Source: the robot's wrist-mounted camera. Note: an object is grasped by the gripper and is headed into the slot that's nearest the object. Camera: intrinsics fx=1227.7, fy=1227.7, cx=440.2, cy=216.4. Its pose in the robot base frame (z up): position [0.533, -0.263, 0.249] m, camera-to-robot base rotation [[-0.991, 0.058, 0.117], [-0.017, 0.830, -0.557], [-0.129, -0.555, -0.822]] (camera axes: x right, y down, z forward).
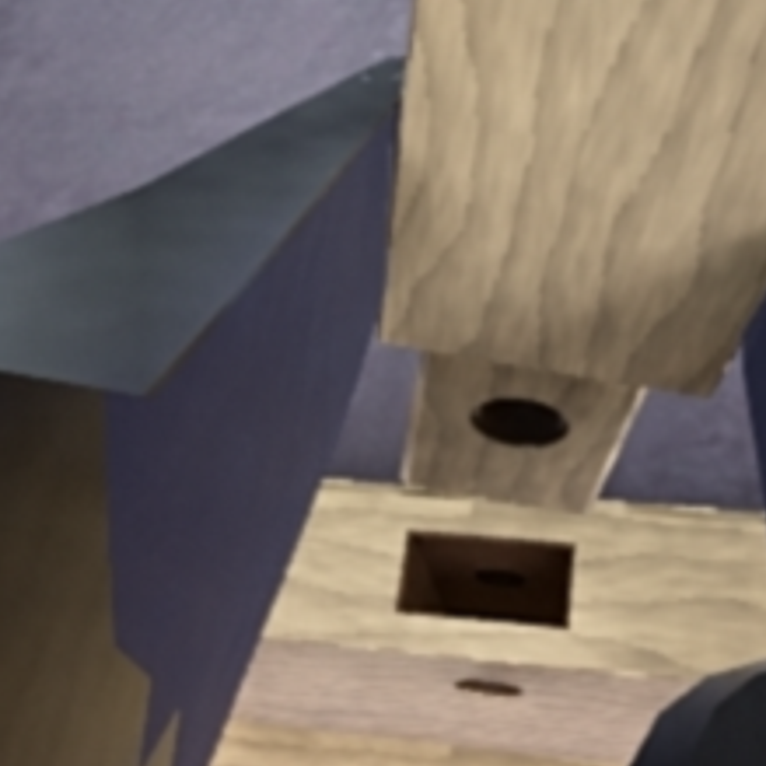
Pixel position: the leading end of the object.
[498, 464]

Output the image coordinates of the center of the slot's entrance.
[485, 577]

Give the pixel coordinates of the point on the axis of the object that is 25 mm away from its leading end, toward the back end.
[532, 351]

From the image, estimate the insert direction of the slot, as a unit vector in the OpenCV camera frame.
[0.13, 0.55, 0.82]

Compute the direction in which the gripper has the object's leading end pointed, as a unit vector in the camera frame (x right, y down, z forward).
[-0.10, 0.61, 0.79]

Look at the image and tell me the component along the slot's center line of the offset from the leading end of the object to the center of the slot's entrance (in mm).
35

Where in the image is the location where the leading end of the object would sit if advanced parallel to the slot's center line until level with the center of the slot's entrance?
[521, 561]

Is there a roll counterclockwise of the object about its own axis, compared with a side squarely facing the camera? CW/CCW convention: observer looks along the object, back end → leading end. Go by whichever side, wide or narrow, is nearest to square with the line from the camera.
yes

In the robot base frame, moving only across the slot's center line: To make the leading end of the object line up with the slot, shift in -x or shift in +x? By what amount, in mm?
5 mm +x

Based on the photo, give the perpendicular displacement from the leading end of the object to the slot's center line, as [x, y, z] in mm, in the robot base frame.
[5.0, 2.1, 0.0]

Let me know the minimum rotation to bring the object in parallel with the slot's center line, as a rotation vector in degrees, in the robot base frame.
[-4, 13, 0]

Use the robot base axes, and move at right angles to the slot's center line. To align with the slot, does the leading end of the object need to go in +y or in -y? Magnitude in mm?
2 mm +y

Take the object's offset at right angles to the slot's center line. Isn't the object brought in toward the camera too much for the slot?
No

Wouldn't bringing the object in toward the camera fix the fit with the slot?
Yes
